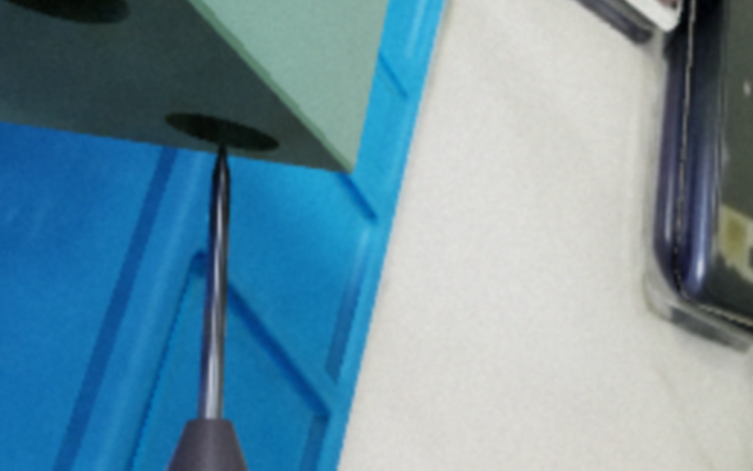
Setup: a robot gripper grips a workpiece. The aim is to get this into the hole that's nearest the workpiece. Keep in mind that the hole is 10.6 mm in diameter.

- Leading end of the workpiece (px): (222, 145)
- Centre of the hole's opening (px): (221, 132)
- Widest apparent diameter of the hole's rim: 118 px
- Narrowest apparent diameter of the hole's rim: 26 px
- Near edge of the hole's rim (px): (225, 119)
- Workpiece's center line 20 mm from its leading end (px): (212, 373)
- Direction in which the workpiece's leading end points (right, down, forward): [-0.02, -0.81, 0.58]
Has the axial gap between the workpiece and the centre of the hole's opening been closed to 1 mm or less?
Yes
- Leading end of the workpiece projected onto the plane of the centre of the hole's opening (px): (224, 137)
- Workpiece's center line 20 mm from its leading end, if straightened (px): (163, 375)
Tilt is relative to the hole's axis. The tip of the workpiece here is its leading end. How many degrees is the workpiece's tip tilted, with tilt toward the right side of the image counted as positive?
-11°
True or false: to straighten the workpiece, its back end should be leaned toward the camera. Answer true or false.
false
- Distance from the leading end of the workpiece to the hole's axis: 1.7 mm
